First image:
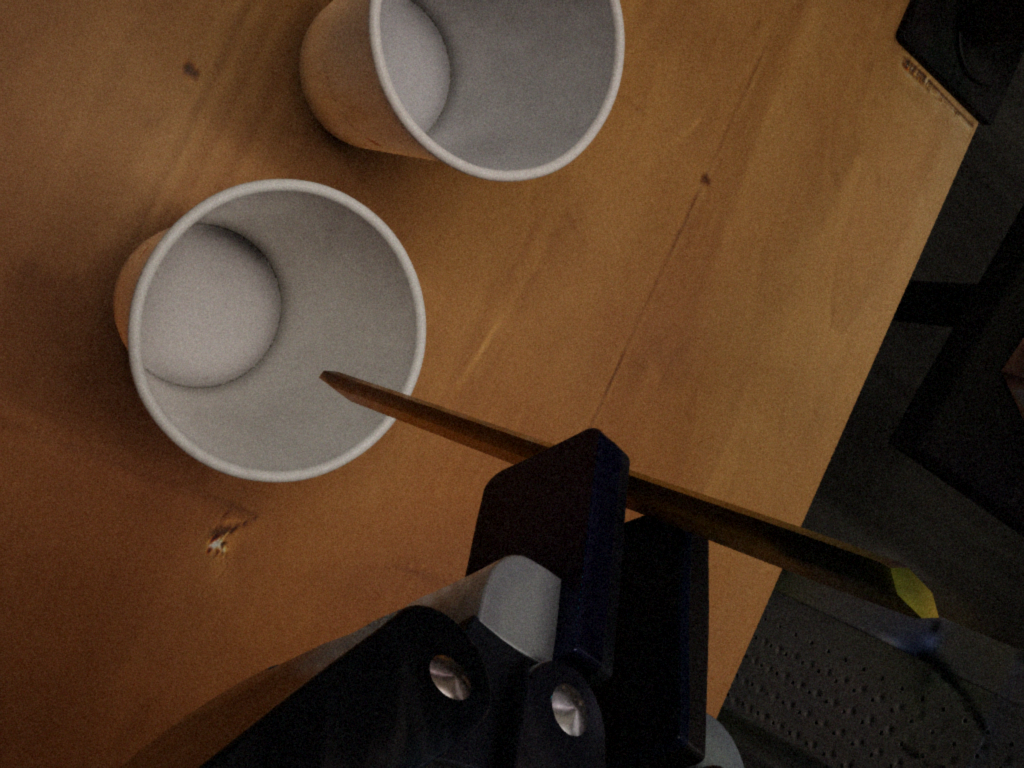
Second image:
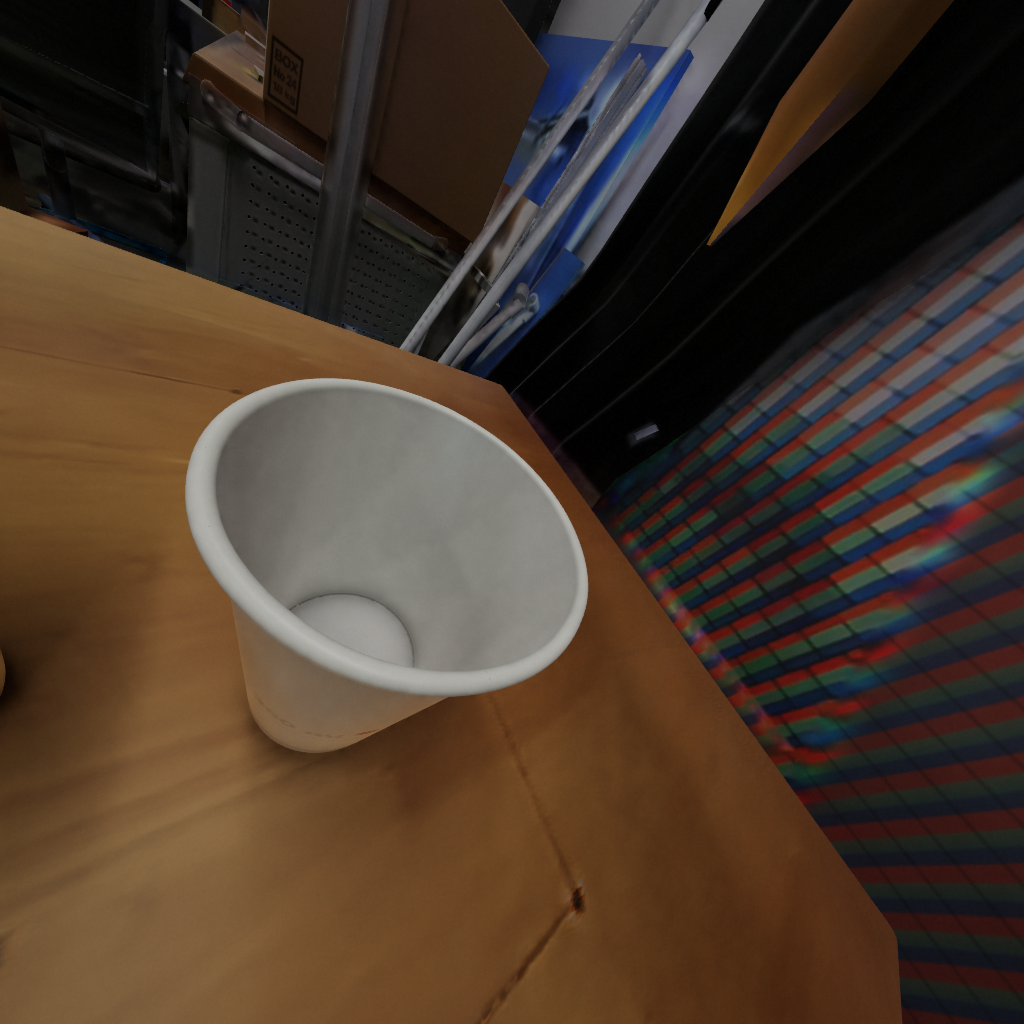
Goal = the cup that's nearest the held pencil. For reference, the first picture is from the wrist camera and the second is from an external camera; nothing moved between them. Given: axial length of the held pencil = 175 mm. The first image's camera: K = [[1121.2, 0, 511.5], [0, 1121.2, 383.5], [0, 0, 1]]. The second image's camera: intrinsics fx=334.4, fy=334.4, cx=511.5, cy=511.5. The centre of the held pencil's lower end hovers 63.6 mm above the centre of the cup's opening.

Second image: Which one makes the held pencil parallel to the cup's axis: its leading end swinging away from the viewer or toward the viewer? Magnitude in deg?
0°
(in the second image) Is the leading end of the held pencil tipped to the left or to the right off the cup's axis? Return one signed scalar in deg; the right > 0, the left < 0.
1
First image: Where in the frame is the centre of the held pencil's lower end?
x=320, y=378
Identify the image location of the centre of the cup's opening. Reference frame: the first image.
x=288, y=334
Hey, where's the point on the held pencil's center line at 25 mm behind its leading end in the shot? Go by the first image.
x=360, y=392
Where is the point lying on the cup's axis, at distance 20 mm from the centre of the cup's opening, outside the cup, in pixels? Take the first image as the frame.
x=311, y=342
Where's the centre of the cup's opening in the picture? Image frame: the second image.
x=443, y=493
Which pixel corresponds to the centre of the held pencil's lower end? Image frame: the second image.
x=708, y=245
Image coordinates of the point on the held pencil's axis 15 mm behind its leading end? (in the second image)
x=817, y=105
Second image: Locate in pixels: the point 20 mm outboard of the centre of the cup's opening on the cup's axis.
x=483, y=429
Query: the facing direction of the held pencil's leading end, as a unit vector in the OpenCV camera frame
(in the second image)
[-0.52, 0.65, 0.56]
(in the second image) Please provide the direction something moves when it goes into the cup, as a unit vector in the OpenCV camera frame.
[-0.53, 0.64, 0.56]
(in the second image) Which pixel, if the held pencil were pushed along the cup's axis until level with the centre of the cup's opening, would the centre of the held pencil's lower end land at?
x=489, y=524
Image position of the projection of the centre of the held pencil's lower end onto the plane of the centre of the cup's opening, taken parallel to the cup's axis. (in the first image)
x=244, y=348
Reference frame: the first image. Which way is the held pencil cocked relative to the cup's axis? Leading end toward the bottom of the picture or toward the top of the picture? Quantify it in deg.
1° down
